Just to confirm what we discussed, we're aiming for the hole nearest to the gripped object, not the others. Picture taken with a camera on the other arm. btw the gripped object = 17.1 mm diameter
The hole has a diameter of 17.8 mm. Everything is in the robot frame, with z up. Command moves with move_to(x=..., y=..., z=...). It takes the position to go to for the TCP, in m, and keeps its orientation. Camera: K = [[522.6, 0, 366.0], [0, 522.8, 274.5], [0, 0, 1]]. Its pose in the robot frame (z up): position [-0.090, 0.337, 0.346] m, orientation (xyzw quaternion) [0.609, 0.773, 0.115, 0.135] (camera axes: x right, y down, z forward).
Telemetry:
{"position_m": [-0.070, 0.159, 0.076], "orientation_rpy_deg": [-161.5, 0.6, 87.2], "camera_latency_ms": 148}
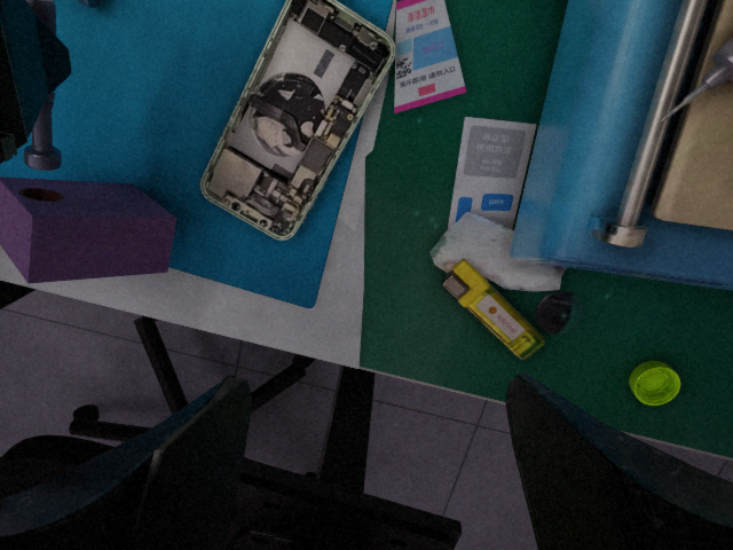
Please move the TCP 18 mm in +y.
move_to(x=-0.070, y=0.177, z=0.076)
